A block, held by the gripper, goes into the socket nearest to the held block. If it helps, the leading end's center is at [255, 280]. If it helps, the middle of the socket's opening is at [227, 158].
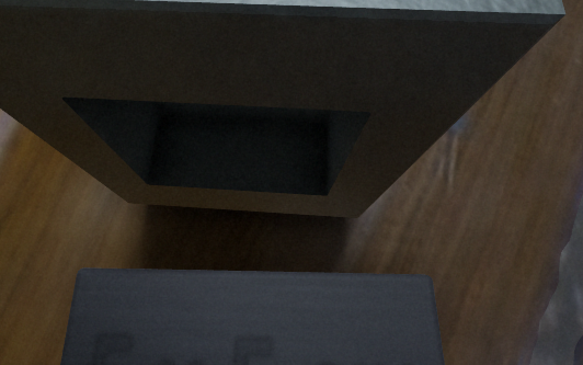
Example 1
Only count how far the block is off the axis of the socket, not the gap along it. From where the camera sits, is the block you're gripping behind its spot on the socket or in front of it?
In front
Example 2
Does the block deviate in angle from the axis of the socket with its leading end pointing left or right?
Left
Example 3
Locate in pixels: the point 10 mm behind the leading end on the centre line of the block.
[254, 332]
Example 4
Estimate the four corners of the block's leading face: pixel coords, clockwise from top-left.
[75, 267], [433, 274], [355, 288], [160, 284]
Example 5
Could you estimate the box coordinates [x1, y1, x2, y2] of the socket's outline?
[59, 96, 371, 195]
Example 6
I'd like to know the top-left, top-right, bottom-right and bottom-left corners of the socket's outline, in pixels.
[59, 96], [371, 112], [327, 195], [147, 184]
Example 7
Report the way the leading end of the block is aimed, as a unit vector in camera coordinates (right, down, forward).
[0.02, -0.93, 0.38]
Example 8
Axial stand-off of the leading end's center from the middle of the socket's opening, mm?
28.7 mm
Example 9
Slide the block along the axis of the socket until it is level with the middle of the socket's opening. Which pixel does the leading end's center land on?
[264, 154]
